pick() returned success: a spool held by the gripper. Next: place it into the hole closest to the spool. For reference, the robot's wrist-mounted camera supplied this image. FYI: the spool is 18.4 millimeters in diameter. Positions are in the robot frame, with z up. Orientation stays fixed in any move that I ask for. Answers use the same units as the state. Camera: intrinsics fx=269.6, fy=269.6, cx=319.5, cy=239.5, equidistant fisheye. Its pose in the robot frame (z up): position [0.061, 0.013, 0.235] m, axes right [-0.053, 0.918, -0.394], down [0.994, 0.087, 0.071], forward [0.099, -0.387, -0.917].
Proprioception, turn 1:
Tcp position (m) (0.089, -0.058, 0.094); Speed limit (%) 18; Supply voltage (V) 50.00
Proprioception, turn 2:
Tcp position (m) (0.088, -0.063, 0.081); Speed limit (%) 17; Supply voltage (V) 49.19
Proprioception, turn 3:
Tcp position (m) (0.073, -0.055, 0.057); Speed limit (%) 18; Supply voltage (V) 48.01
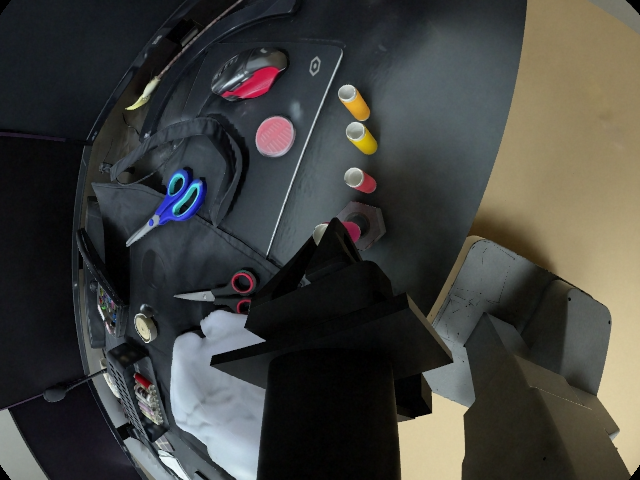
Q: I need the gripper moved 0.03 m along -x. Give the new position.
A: (0.043, -0.055, 0.057)
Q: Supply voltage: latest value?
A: 48.01 V
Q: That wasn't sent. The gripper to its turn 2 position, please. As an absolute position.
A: (0.088, -0.063, 0.081)
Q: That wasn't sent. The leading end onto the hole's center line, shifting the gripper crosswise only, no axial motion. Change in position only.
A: (-0.005, -0.002, 0.000)
